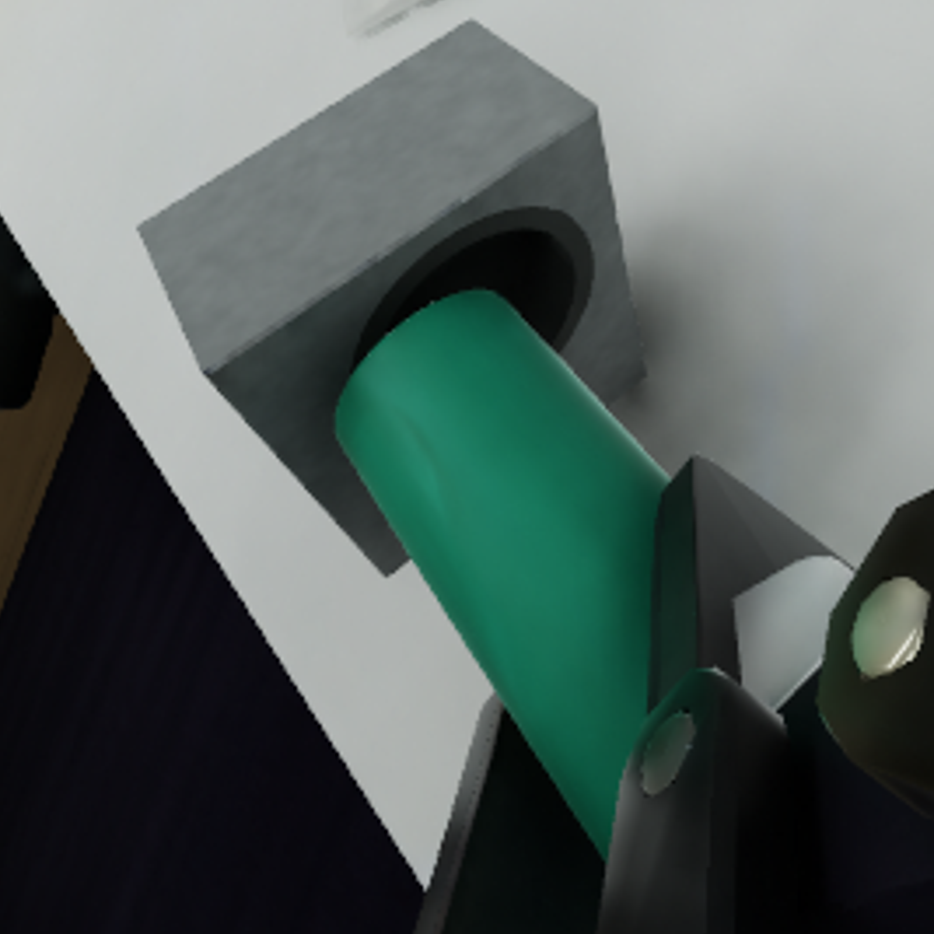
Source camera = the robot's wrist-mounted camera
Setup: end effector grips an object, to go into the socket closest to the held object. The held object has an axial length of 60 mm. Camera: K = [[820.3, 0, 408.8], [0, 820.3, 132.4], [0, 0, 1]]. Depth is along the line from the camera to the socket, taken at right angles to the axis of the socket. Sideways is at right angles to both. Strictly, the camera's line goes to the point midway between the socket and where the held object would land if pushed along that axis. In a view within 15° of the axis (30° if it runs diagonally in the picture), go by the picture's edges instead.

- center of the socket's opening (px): (480, 330)
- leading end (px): (425, 369)
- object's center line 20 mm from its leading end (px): (513, 484)
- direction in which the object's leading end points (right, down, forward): [-0.55, -0.55, 0.62]
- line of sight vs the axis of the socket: 57°
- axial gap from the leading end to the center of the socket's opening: 2.3 mm
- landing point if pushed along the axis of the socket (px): (417, 357)

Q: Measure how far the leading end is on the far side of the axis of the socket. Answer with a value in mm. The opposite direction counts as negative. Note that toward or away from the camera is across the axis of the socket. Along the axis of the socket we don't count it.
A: -5.2

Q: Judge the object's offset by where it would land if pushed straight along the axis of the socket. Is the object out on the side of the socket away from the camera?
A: No

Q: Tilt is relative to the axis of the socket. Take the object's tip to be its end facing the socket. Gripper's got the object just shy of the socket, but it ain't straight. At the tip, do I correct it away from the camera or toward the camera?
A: Away

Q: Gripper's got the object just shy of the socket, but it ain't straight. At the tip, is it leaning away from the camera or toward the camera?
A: Toward

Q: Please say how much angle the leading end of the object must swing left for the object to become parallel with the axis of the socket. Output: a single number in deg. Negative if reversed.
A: -1
